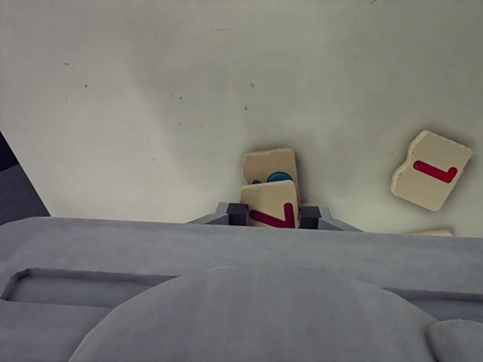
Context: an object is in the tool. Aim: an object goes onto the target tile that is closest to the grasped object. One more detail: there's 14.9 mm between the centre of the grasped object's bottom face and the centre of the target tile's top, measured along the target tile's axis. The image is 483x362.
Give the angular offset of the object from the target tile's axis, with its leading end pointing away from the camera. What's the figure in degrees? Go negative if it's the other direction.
+6.5
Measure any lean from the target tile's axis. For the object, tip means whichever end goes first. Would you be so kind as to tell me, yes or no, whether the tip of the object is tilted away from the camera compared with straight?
Yes
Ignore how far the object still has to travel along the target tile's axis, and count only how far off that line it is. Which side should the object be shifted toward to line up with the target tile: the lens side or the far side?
the lens side
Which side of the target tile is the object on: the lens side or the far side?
the far side
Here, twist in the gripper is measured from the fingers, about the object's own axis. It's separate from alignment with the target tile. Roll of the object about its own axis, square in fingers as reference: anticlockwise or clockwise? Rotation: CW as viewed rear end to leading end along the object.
anticlockwise
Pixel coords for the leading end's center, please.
(270, 217)
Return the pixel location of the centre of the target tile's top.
(271, 185)
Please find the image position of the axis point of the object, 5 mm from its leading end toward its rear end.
(270, 220)
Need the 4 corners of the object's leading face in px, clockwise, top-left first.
(237, 186), (294, 179), (302, 247), (247, 253)
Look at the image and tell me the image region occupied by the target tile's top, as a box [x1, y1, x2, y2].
[239, 148, 301, 219]
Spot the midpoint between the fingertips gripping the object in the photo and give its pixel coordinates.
(272, 217)
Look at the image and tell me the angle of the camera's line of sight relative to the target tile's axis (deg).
18.8°
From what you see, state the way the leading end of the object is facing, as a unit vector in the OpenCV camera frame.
[0.08, -0.20, 0.98]
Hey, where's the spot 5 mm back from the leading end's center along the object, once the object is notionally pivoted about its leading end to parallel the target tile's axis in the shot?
(270, 221)
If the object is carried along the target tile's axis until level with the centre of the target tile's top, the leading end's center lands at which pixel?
(270, 206)
